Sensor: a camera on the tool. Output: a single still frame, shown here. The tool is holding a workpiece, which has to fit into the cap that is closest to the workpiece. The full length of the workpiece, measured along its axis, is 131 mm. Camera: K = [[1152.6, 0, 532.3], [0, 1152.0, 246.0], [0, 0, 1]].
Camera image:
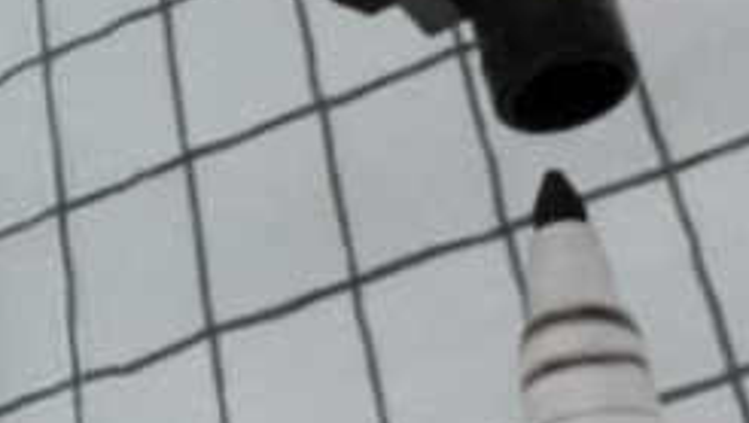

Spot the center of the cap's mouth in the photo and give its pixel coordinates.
[568, 95]
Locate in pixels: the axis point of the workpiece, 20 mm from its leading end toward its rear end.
[581, 350]
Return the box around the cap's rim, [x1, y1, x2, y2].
[510, 59, 626, 128]
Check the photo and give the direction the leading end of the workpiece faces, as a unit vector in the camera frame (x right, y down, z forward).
[-0.12, -0.84, 0.53]
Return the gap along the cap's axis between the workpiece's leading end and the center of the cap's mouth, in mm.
10 mm
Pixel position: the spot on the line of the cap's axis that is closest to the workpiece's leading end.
[595, 175]
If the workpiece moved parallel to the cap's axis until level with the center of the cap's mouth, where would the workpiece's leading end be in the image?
[526, 91]
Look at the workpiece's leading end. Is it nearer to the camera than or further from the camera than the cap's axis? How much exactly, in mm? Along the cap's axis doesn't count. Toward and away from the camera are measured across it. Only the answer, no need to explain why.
Nearer, 4 mm
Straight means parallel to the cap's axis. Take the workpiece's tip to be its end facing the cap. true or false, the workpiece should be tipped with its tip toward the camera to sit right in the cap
true
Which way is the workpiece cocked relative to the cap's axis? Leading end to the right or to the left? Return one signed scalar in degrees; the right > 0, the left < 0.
7
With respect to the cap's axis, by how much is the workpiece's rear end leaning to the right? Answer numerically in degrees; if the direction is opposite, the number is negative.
-7
